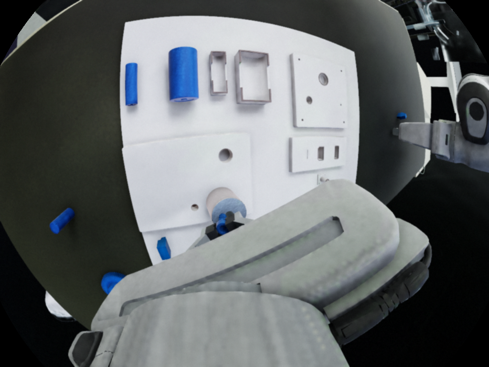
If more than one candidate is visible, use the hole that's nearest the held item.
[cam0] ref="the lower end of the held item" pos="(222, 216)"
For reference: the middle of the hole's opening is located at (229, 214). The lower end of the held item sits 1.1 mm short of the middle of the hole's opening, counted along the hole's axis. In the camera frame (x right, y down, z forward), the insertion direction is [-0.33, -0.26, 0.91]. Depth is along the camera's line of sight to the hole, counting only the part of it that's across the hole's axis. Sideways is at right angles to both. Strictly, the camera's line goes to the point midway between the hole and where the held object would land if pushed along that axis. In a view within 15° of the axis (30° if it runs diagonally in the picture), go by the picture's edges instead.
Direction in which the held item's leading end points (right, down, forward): [-0.12, -0.23, 0.97]
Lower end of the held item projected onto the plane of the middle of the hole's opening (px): (222, 216)
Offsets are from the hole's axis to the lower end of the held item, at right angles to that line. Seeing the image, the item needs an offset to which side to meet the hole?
The right
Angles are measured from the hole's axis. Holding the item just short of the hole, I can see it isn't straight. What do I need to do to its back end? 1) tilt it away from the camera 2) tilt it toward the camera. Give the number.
1
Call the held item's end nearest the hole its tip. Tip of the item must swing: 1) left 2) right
1
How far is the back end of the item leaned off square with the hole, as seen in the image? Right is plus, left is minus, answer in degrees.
-10°
